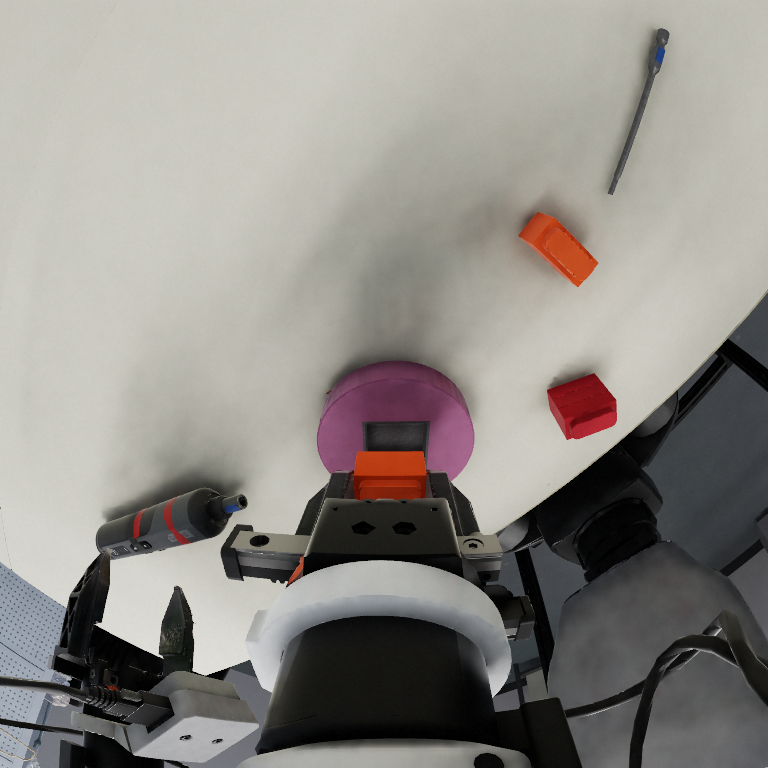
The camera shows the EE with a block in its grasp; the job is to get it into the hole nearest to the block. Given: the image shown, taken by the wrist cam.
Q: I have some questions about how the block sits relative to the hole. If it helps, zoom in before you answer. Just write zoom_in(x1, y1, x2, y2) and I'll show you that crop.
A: zoom_in(310, 360, 470, 520)
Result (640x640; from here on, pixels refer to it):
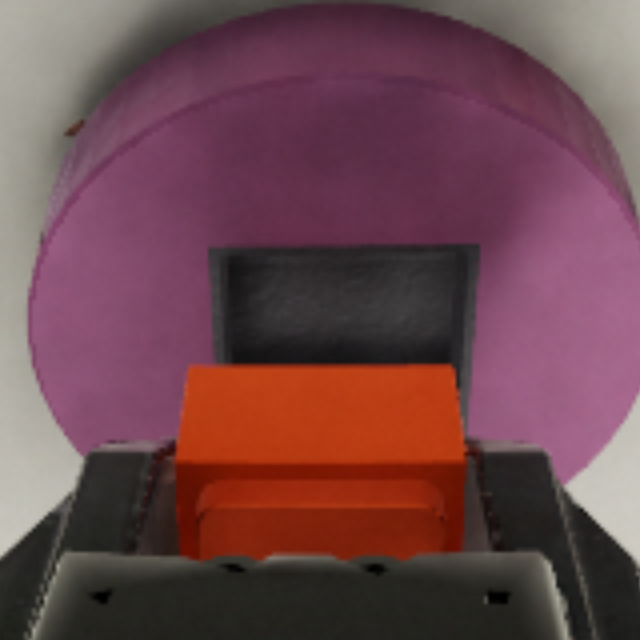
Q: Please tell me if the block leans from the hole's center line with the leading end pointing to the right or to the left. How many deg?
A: 0 degrees
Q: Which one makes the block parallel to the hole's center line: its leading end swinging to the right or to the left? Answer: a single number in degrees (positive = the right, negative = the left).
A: 0
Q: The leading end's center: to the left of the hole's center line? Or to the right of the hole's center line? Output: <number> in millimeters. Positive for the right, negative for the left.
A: -3.3
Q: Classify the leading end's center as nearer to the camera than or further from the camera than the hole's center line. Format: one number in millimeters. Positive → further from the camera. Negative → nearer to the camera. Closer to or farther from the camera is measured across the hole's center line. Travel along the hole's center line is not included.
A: -0.5
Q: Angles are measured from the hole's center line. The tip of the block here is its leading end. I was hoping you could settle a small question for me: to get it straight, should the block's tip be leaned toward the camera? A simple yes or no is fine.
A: Yes
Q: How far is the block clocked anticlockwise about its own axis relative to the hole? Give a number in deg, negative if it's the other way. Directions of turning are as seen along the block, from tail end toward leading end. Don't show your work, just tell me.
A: 0
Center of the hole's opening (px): (343, 350)
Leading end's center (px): (320, 474)
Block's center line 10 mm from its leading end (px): (320, 522)
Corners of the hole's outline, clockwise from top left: (219, 255), (469, 252), (457, 435), (228, 437)
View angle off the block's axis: 35 degrees
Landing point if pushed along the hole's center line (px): (319, 347)
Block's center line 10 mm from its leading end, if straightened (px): (321, 533)
